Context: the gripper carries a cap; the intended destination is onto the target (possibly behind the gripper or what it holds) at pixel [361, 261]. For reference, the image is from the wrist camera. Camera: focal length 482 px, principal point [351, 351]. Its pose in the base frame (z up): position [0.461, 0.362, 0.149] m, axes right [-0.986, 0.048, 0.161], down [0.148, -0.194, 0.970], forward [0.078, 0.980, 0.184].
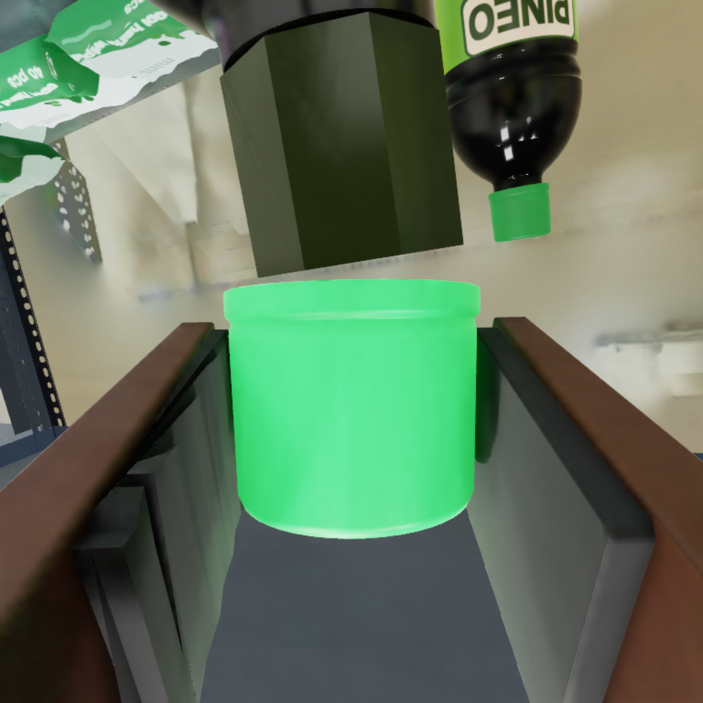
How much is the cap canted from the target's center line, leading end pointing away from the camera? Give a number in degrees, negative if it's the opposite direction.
8
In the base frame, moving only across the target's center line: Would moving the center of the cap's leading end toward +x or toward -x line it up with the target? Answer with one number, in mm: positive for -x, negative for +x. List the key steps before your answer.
Move to the right ≈ 1.7 mm, along [-1.00, 0.04, 0.00]
Move further from the camera ≈ 0.2 mm, along [0.04, 1.00, 0.00]
x: 1.7 × -1.0 + 0.2 × 0.04 = -1.7 mm
Final answer: 1.7
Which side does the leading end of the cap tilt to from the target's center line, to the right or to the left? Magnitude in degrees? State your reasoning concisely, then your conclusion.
Leading end at [351, 291]
20 mm back along its center line: [355, 453]
If it were straight, that would be at [376, 444]
The difference has a component of 21.7 px to the left
At about 7.88 px/mm, that's 21.7 / 7.88 = 2.8 mm
Its tail end leans asin(2.8 / 20) = 8° that way, so its leading end points to the right
Final answer: 8° right
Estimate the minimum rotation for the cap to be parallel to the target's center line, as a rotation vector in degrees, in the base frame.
[-8, -8, 0]
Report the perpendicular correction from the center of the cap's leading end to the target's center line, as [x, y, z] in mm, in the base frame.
[-1.7, 0.2, 0.0]
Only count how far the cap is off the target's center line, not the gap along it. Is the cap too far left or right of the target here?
left
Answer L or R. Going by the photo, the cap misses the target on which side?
L
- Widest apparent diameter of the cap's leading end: 257 px
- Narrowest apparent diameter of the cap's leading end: 19 px
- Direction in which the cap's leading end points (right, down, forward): [-0.02, -1.00, -0.05]
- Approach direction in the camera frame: [-0.16, -0.97, -0.18]
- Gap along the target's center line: 3.2 mm
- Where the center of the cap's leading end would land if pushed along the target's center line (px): [347, 264]
